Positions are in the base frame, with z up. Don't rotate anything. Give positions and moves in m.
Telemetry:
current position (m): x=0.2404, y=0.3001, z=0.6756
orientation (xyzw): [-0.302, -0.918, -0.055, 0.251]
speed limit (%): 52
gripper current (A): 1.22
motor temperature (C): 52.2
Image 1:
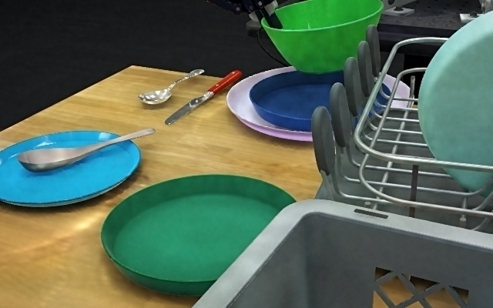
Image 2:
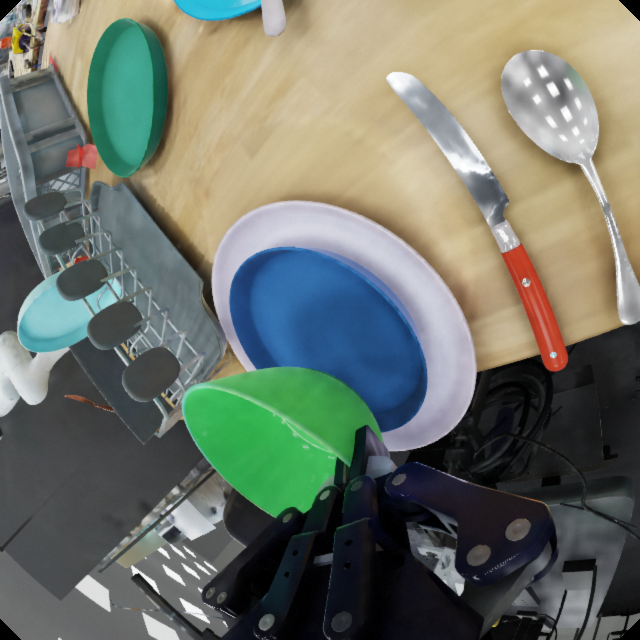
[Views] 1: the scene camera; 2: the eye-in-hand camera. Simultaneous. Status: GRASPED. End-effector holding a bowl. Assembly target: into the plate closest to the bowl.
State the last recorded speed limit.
52%
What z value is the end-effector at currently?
0.6756 m
